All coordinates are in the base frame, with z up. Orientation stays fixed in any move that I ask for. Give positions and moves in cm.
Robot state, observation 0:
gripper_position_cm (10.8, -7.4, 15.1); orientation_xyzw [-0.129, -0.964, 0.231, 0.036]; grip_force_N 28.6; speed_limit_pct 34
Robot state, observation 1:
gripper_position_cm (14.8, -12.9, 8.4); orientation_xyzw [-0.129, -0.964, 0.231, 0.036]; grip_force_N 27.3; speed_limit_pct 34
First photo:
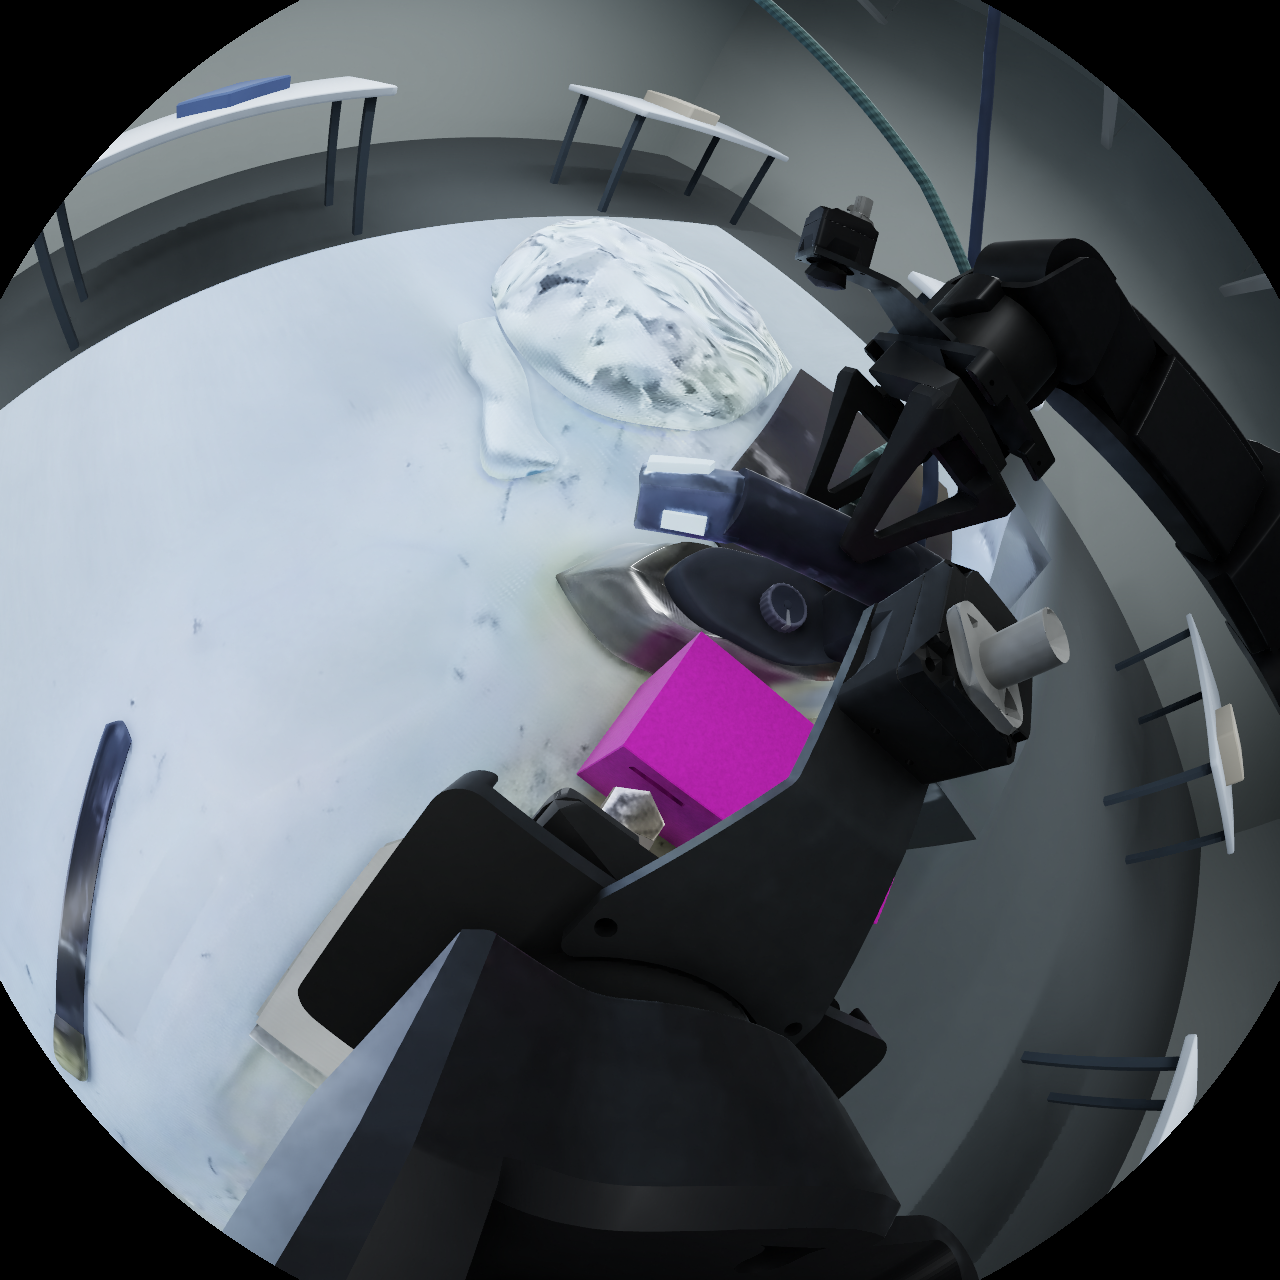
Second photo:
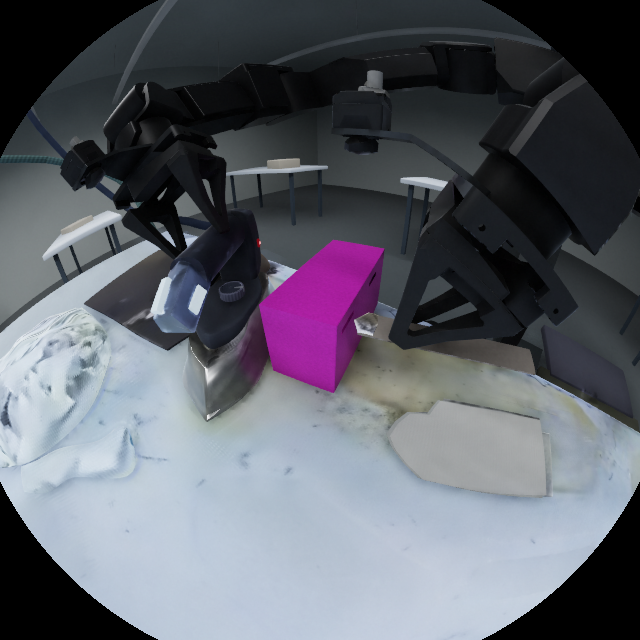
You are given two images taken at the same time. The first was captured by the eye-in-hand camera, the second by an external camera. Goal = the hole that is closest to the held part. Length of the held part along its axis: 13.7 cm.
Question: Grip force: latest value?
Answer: 27.3 N
